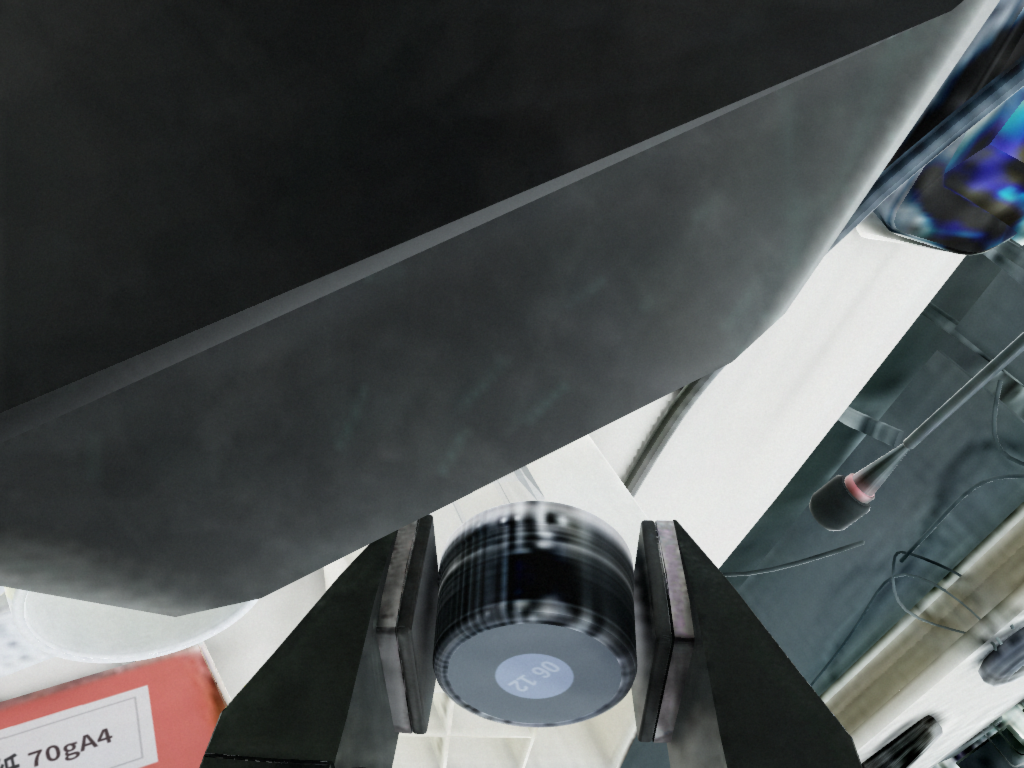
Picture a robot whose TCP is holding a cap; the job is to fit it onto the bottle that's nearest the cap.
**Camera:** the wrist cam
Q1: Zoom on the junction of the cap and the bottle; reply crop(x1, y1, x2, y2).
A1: crop(300, 308, 760, 768)
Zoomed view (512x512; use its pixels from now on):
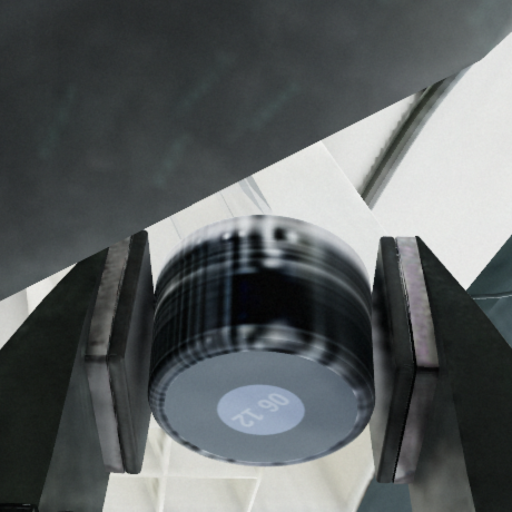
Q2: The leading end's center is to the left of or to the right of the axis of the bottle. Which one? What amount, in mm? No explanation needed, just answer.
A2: 5.4 mm right
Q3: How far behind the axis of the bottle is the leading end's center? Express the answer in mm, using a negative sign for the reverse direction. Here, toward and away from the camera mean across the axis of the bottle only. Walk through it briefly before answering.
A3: Leading end at [262, 288], bottle at [198, 241]
Gap along the axis ≈ 14.2 mm
Pushed straight on, it lands at [224, 216]
Its miss has a component of 9.8 px toward the viewer
Scale that way ≈ 3.35 px/mm
Offset = 9.8 / 3.35 = 2.9 mm
Answer: -2.9
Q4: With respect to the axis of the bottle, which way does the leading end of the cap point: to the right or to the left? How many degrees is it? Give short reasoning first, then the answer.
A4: Leading end at [262, 288]
20 mm back along its center line: [260, 408]
If it were straight, that would be at [325, 407]
The difference has a component of 58.7 px to the left
At about 7.57 px/mm, that's 58.7 / 7.57 = 7.8 mm
Its rear end leans asin(7.8 / 20) = 23° that way, so its leading end points to the right
Answer: 23 degrees right
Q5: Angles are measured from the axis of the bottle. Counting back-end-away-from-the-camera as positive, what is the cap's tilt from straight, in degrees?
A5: -16 degrees
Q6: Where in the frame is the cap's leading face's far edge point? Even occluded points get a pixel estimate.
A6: [282, 353]
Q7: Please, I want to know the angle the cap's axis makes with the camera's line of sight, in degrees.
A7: 50
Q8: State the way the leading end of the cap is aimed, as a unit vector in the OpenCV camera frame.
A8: [0.04, -0.61, 0.80]
